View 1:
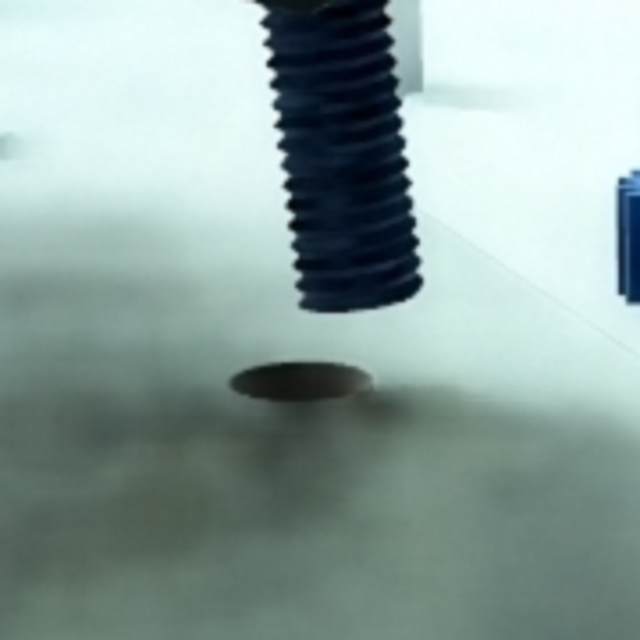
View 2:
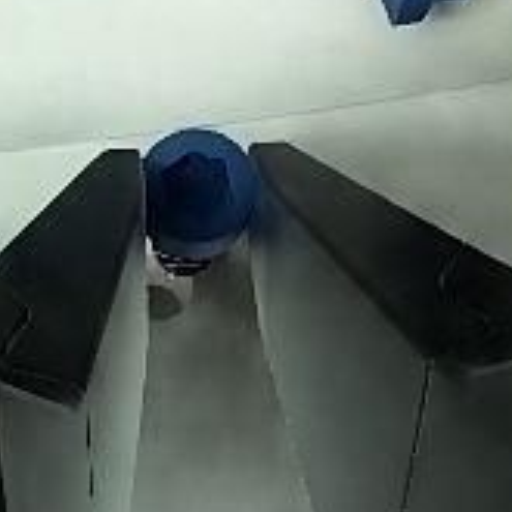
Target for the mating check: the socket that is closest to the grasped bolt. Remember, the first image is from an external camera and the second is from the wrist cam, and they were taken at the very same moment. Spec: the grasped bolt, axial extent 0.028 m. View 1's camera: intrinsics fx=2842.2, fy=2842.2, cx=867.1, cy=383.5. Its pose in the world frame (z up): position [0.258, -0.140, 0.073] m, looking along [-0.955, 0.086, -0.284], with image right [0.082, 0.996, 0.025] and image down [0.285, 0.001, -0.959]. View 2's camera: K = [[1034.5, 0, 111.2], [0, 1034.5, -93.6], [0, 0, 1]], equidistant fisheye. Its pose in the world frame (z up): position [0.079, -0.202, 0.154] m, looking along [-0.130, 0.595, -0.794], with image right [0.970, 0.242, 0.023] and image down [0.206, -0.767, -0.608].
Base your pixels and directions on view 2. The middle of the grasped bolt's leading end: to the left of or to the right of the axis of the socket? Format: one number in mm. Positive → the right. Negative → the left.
2
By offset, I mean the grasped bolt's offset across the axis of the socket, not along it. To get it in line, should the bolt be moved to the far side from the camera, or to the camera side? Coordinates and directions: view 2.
To the camera side, 4 mm.
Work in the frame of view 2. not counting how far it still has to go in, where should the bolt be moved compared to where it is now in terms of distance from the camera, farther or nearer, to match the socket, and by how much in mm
nearer, 4 mm
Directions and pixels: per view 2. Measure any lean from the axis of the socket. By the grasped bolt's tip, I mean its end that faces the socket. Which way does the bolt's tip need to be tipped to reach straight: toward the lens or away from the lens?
Toward the lens, by 5.7°.
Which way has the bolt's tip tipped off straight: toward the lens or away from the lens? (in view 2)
Away from the lens, by 5.7°.
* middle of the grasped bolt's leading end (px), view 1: x=361, y=296
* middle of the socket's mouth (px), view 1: x=301, y=379
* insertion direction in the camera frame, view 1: [-0.03, 0.96, 0.28]
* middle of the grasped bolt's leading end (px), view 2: x=183, y=246
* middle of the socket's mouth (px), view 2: x=158, y=286
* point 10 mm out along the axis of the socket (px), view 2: x=163, y=263
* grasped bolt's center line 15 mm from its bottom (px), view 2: x=190, y=217
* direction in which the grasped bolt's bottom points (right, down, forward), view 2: [0.01, 0.53, 0.85]
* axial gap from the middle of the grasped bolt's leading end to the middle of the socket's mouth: 6 mm
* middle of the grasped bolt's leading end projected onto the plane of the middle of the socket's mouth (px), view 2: x=179, y=261
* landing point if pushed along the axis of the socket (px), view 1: x=364, y=388
